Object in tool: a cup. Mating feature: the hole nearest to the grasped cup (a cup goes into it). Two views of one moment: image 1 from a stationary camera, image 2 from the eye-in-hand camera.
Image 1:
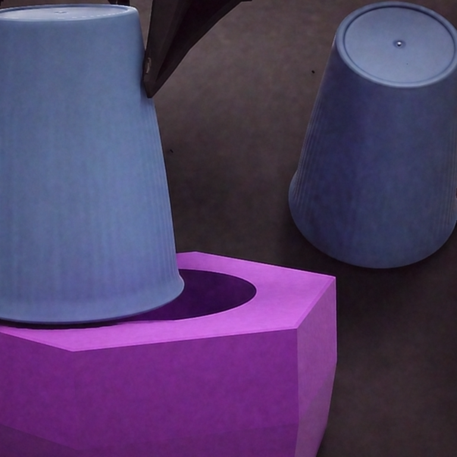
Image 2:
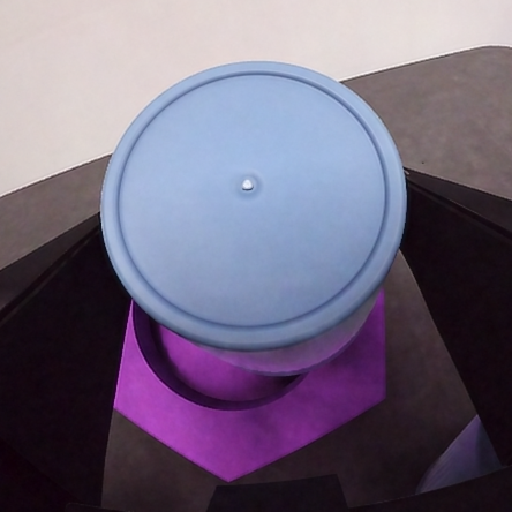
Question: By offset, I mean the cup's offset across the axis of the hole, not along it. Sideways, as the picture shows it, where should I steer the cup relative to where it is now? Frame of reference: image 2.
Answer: Further left
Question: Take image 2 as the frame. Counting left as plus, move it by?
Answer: 22.5 mm
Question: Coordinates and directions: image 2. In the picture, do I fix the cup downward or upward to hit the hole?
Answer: Fix it downward in the picture.
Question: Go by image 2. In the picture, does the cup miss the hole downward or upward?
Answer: It misses upward in the picture.
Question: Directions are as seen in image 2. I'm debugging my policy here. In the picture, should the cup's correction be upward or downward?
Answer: Downward
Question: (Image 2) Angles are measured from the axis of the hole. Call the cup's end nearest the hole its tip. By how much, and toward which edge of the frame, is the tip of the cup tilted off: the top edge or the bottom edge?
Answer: 3° toward the bottom edge
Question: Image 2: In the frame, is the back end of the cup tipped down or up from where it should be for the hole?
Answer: up
